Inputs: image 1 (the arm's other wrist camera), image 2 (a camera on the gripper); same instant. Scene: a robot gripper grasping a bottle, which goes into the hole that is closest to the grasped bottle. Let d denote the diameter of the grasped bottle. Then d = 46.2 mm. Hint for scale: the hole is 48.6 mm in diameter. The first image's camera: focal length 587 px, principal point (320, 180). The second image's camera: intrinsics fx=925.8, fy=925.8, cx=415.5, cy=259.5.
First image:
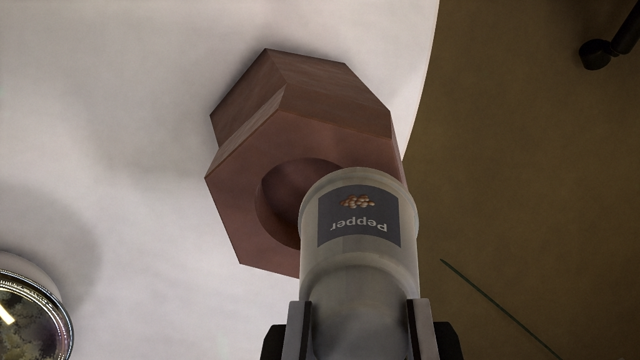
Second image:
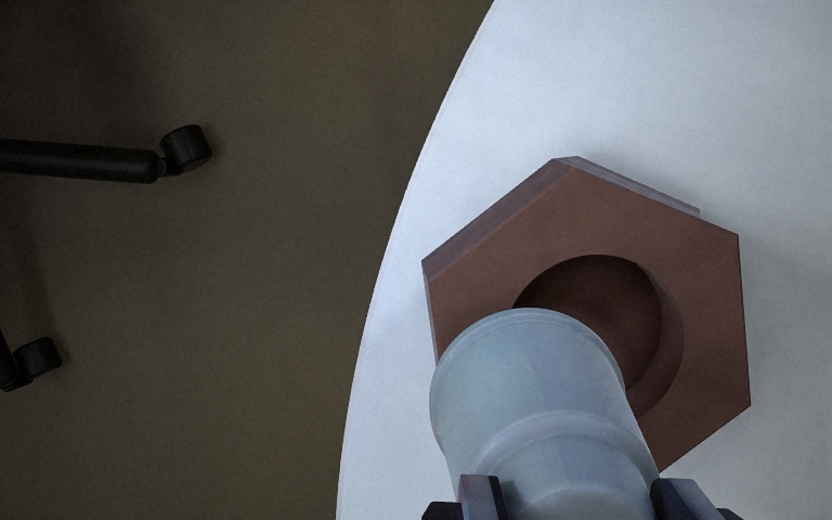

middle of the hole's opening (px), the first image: (310, 206)
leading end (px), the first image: (357, 220)
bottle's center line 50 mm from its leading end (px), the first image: (359, 299)
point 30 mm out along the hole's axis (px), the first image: (303, 248)
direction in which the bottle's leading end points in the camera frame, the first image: [0.05, -0.44, 0.90]
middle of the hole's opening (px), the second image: (593, 345)
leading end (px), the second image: (525, 398)
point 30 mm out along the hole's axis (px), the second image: (624, 380)
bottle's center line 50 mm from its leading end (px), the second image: (560, 502)
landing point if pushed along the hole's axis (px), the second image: (510, 370)
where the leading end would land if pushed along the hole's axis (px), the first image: (359, 190)
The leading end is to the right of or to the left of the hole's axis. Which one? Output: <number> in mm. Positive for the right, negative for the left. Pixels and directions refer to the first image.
20
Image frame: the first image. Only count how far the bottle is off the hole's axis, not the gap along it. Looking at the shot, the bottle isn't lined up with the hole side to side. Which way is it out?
Right
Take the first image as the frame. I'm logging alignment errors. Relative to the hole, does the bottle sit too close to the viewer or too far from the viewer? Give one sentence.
It sits too close to the viewer.
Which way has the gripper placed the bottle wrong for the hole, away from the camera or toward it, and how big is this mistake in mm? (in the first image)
Toward the camera, 11 mm.
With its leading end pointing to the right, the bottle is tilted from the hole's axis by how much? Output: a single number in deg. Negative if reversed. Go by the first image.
-1
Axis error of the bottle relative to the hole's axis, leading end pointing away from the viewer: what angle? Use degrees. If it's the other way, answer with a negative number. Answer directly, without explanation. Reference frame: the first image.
4
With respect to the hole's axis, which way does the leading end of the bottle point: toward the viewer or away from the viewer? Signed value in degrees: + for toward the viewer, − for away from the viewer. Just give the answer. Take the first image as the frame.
-4
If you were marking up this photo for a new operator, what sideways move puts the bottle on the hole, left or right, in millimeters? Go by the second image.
Right, 22 mm
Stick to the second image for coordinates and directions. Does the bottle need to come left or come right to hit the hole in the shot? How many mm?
Right, 22 mm
